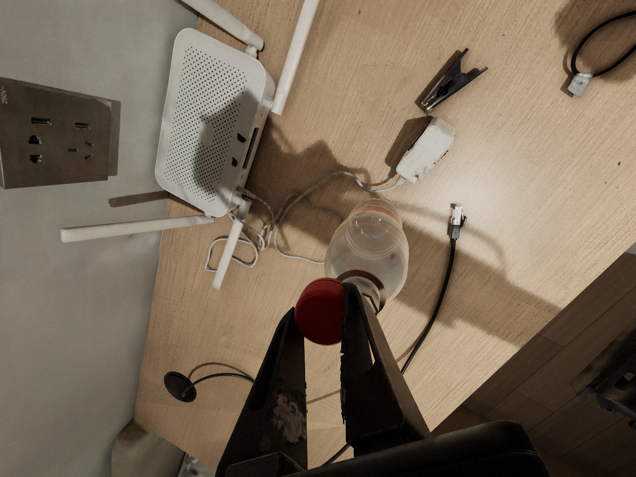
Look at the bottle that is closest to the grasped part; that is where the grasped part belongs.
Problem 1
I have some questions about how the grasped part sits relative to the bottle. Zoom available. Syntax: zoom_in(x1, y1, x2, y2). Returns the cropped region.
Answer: zoom_in(250, 200, 420, 370)
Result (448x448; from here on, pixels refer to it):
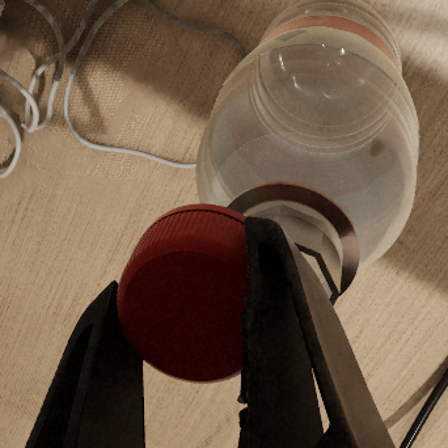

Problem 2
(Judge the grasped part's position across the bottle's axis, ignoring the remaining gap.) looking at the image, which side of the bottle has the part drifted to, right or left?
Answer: left

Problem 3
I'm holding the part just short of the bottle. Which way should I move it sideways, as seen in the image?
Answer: Right.

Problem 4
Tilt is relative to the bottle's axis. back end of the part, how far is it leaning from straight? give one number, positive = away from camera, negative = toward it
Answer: -6°

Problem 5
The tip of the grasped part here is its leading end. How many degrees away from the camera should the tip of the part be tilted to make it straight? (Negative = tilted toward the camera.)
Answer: -6°

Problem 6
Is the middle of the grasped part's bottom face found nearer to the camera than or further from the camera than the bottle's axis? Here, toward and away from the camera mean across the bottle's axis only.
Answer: nearer
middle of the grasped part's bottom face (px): (207, 273)
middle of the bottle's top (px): (276, 288)
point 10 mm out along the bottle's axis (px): (269, 318)
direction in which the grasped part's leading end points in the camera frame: [0.21, -0.22, 0.95]
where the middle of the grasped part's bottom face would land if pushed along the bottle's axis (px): (211, 262)
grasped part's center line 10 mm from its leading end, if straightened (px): (195, 302)
